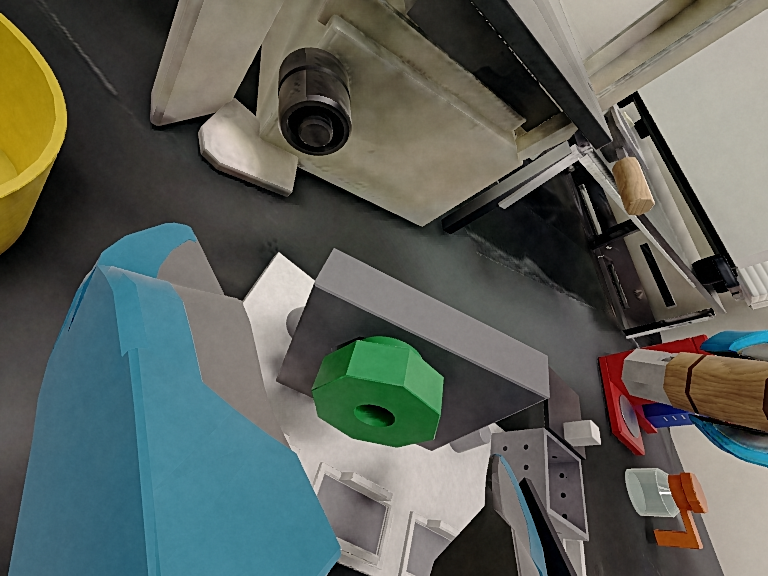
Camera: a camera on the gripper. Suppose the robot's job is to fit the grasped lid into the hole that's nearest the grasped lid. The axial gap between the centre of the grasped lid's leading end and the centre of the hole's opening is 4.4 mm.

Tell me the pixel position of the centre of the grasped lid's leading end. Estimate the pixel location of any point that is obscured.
(386, 360)

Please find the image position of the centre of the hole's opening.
(383, 372)

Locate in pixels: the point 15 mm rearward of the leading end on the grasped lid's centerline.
(379, 394)

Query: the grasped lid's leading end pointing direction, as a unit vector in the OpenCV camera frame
[0.19, -0.66, 0.73]

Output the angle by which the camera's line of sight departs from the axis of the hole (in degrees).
61

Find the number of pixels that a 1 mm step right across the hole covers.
2.3

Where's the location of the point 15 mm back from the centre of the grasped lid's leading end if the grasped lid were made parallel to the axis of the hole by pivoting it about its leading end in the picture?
(375, 395)

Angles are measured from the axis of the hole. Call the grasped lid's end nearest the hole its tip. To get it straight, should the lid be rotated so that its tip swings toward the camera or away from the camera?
Toward the camera

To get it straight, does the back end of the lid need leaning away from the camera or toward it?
Away from the camera

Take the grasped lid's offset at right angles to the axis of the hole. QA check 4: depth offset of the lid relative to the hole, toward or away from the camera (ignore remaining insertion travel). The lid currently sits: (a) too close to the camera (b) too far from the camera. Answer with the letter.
a
